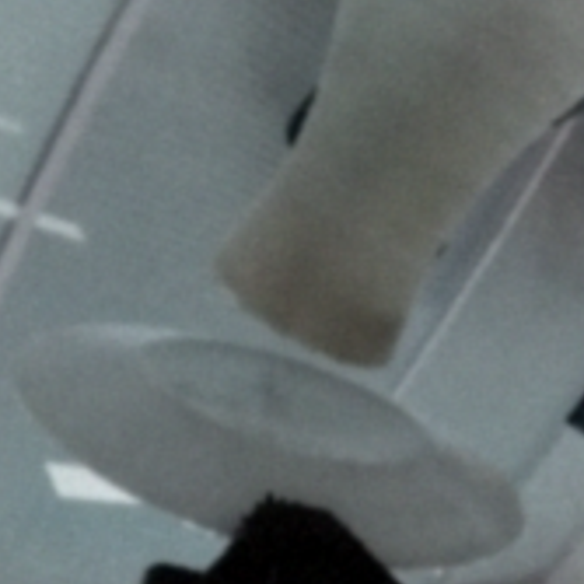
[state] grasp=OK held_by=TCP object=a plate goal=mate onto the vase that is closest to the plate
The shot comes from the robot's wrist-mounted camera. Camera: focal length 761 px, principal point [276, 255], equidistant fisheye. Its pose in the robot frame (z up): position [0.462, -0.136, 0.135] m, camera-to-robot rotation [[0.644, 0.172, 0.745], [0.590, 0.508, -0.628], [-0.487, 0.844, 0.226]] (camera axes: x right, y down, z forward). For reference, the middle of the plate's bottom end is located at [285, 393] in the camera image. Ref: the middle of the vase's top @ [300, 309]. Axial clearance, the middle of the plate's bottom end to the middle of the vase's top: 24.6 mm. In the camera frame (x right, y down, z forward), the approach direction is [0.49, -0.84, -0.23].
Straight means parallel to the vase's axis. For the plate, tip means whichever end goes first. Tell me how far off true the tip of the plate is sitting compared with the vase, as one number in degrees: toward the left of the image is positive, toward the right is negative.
12.9°
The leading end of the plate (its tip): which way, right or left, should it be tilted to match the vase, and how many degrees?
Right, 12.9°
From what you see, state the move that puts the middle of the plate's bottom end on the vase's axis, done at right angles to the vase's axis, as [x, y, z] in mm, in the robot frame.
[-6.1, -6.7, 0.0]
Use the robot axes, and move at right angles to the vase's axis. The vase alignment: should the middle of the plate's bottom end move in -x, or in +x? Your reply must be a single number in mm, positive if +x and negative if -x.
-6
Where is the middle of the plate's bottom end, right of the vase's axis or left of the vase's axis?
right
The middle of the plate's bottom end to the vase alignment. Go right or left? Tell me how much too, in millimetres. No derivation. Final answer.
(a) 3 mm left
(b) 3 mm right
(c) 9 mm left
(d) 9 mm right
c
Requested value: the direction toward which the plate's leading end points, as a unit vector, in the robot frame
[-0.06, -0.23, -0.97]
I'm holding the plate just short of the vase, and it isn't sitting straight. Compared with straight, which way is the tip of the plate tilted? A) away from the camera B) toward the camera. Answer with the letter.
A
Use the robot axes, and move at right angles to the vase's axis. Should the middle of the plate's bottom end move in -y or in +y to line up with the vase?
-y
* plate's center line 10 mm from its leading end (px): [275, 423]
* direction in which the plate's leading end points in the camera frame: [0.30, -0.95, -0.11]
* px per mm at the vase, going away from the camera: 1.0
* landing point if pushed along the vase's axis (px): [328, 324]
